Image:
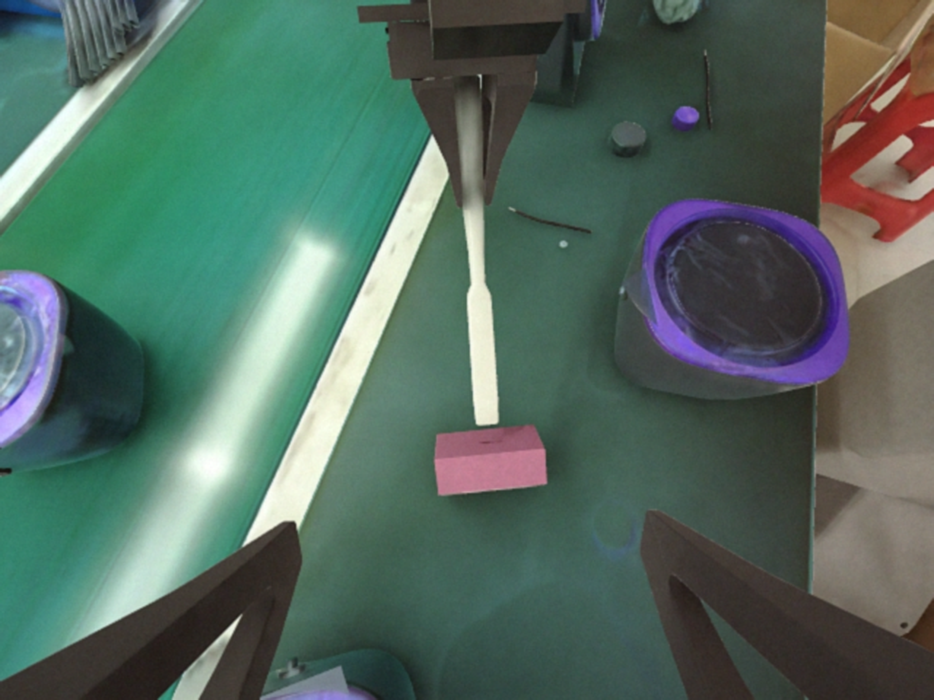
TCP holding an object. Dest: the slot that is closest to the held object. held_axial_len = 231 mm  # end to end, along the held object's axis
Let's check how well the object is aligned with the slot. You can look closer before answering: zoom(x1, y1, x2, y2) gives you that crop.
zoom(440, 340, 590, 490)
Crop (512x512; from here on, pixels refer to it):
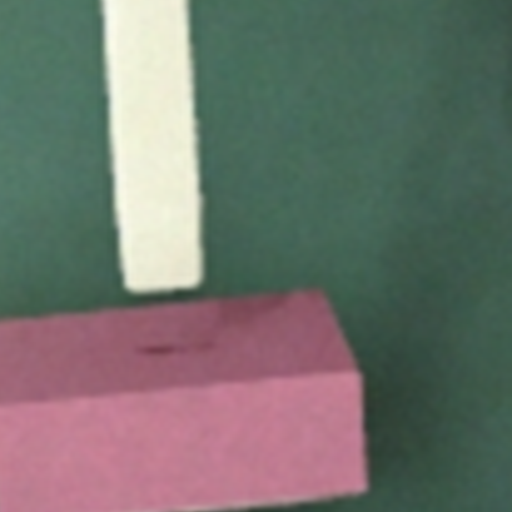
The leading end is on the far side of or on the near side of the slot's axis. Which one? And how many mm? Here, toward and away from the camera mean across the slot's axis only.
Unclear from this view: somewhere between 1.0 mm to the far side and 11.0 mm to the far side. A closer look or another angle would help.
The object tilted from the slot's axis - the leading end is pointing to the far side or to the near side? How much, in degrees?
2 degrees to the near side
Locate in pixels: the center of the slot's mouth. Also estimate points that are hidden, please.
(174, 349)
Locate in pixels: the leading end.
(163, 289)
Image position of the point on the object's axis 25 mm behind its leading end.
(155, 178)
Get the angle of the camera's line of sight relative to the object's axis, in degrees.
68
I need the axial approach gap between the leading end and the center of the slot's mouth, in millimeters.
13.0
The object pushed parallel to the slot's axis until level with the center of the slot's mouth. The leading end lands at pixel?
(168, 343)
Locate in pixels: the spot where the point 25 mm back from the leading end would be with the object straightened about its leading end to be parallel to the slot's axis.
(153, 180)
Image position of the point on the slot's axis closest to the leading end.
(169, 294)
